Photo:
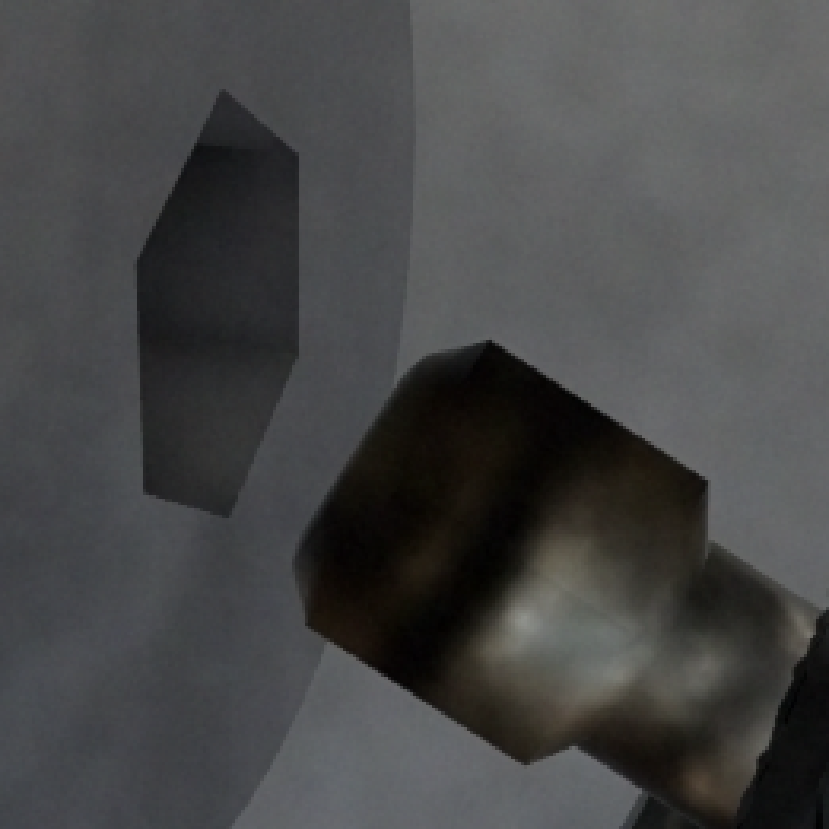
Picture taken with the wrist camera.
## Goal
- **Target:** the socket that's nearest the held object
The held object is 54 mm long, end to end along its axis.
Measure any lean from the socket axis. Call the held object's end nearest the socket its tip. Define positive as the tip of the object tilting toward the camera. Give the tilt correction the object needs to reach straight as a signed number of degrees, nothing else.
-17.4
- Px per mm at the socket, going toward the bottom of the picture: 20.5
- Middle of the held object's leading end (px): [351, 454]
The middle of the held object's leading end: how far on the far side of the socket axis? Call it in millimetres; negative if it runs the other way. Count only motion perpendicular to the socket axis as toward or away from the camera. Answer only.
-0.3
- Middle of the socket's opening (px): [225, 313]
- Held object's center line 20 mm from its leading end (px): [700, 679]
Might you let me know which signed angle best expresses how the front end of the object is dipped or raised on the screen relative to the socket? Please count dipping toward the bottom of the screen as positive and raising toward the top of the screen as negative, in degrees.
-24.7°
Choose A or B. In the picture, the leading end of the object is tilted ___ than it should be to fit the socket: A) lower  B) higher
B
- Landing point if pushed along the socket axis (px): [207, 432]
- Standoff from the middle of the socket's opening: 7.5 mm
